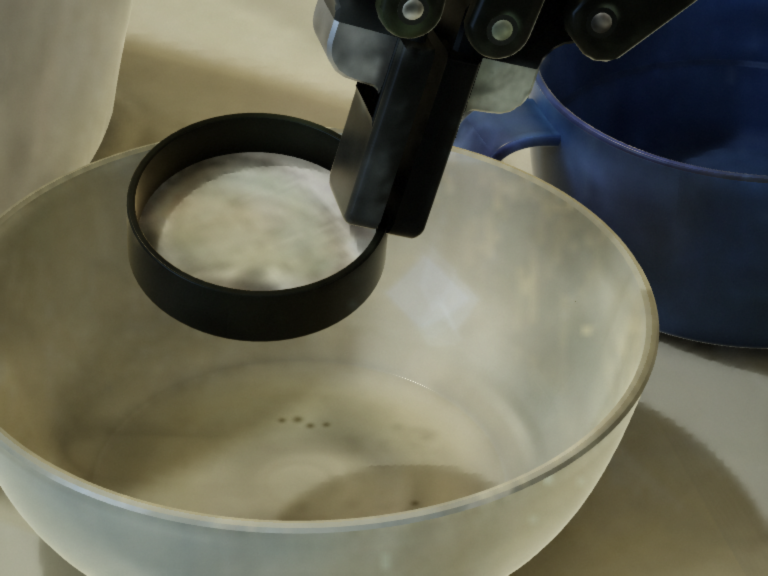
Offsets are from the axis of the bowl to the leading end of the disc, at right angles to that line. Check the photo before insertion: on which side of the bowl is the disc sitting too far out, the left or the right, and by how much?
The left, 8.3 mm
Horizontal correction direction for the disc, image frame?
right
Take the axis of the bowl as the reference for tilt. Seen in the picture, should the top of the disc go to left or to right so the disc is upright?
left
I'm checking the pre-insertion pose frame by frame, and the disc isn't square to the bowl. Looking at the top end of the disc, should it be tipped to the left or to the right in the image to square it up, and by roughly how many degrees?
To the left, about 2°
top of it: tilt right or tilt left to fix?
left
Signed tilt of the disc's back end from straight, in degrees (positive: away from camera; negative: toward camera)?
-13°
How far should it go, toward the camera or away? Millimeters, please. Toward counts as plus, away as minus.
-2.5 mm
